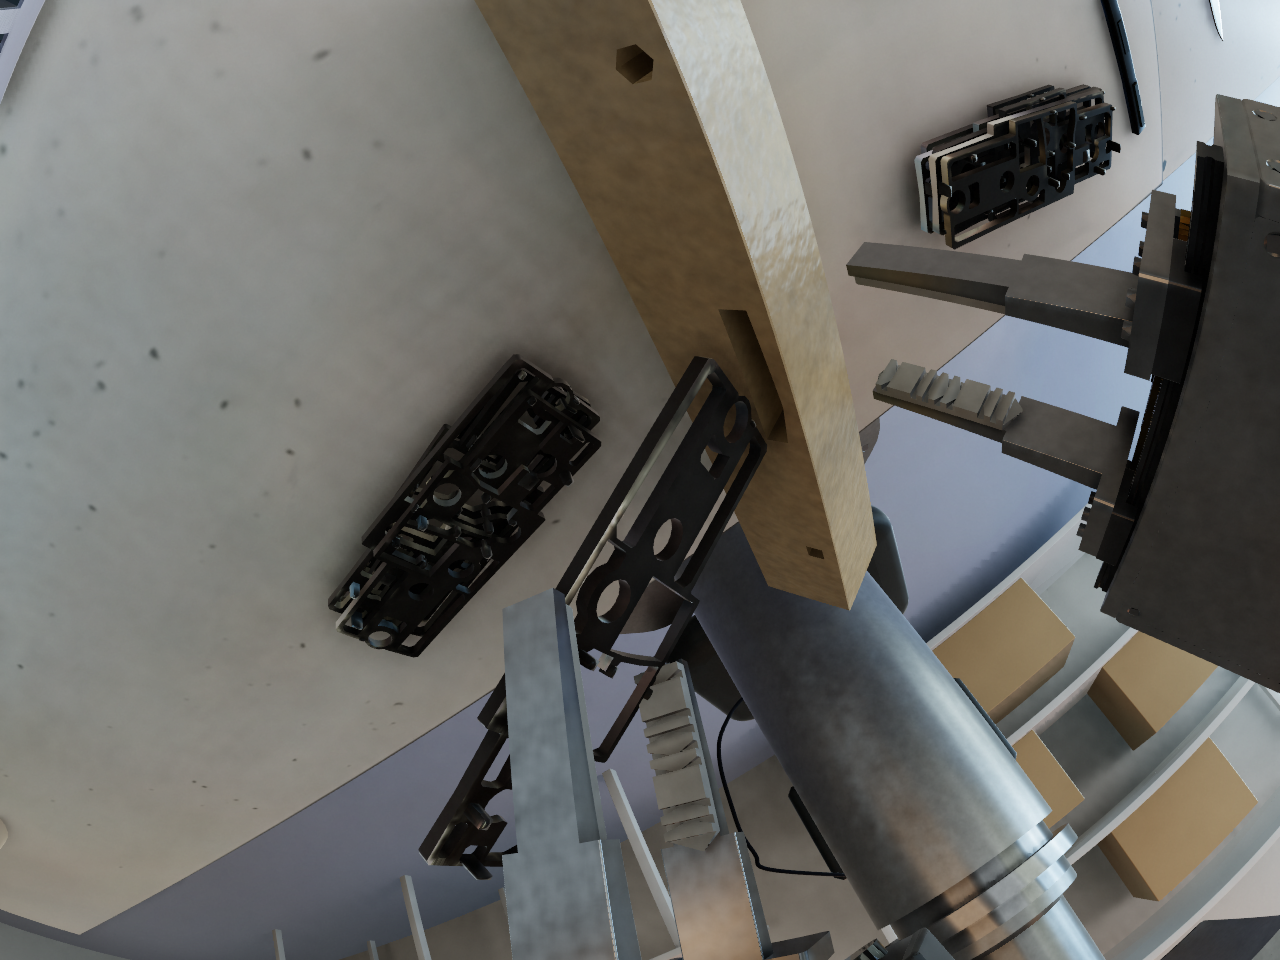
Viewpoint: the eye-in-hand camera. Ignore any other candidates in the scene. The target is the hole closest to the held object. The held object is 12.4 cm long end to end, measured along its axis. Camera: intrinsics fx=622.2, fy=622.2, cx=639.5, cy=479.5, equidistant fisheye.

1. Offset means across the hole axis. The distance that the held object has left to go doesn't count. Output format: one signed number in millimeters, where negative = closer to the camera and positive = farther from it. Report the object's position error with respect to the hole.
4
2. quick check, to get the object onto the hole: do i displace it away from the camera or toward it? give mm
toward the camera, 4 mm
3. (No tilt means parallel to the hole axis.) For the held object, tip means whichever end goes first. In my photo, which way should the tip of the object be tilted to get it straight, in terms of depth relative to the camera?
Away from the camera
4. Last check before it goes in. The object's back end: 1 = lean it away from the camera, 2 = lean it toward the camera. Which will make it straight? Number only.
2
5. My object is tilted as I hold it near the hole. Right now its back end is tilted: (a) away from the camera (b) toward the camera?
a
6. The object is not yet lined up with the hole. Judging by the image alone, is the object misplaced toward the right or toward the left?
Toward the left
